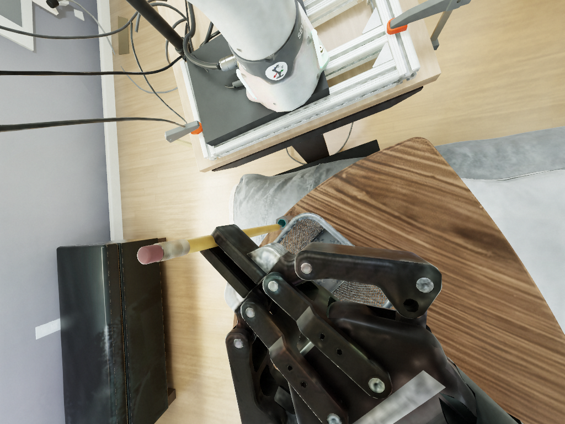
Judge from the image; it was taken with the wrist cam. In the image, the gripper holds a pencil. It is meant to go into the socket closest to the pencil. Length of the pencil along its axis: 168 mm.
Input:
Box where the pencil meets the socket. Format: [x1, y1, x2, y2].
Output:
[240, 180, 340, 280]
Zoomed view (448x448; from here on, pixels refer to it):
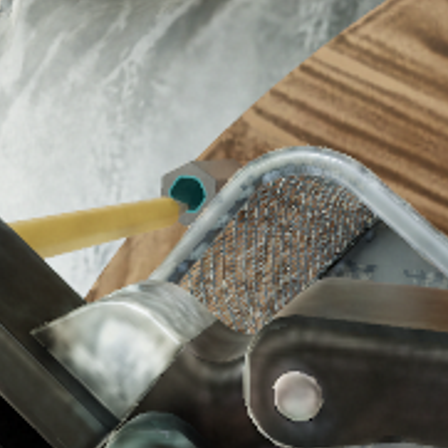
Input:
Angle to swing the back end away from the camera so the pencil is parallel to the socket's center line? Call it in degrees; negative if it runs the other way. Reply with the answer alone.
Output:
-0.1
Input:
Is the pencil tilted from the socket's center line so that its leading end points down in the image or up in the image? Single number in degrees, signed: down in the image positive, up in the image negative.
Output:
-0.4
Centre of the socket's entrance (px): (187, 194)
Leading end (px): (188, 206)
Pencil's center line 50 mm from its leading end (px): (112, 222)
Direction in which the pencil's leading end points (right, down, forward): [0.31, 0.00, 0.95]
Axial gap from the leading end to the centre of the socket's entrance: 7.2 mm
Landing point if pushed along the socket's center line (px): (196, 205)
